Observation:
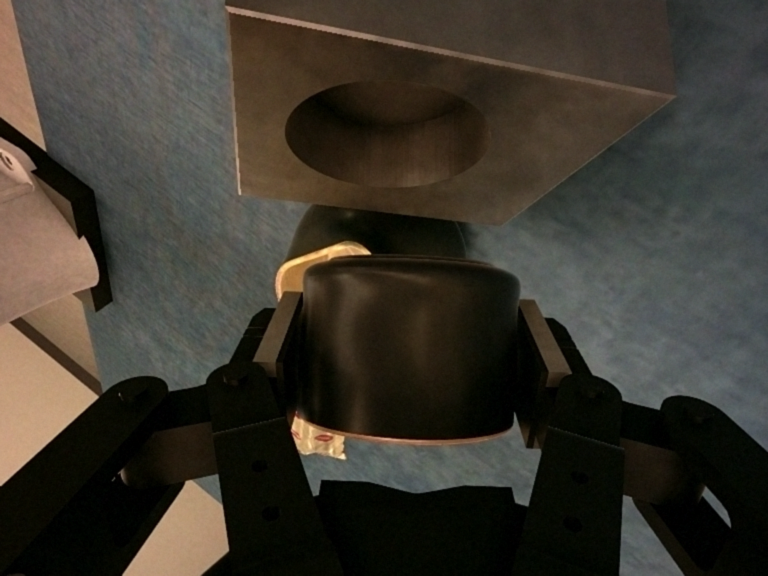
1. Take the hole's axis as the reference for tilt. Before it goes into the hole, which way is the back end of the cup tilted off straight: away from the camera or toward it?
The back end is tilted 12° away from the camera.
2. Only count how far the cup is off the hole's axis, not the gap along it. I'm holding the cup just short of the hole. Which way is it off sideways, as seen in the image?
Right.
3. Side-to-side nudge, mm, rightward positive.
-7.3 mm
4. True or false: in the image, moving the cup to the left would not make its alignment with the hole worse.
True
